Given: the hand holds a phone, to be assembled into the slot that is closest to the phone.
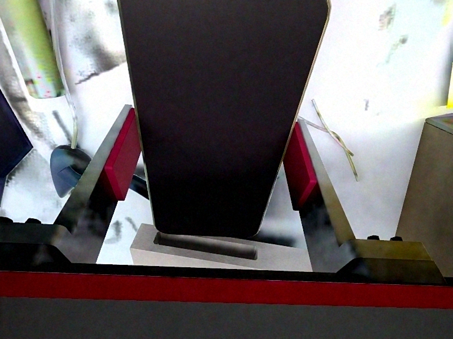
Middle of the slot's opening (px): [206, 245]
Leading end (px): [207, 231]
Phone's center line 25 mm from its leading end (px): [208, 211]
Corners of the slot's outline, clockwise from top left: [157, 230], [257, 246], [257, 260], [152, 243]
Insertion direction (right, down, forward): [-0.11, 0.75, 0.65]
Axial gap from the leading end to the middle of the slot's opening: 5.4 mm
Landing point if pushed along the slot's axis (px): [206, 235]
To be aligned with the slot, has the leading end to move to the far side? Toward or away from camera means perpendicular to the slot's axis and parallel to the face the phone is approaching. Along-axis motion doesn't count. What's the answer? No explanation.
No
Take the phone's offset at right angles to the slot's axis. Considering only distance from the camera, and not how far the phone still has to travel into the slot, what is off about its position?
It is too far from the camera
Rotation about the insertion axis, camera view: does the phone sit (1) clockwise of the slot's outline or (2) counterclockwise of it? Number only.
2
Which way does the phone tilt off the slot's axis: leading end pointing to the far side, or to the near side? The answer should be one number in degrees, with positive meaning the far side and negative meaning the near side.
1
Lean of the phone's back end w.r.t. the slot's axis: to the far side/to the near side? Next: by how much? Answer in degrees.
1° to the near side
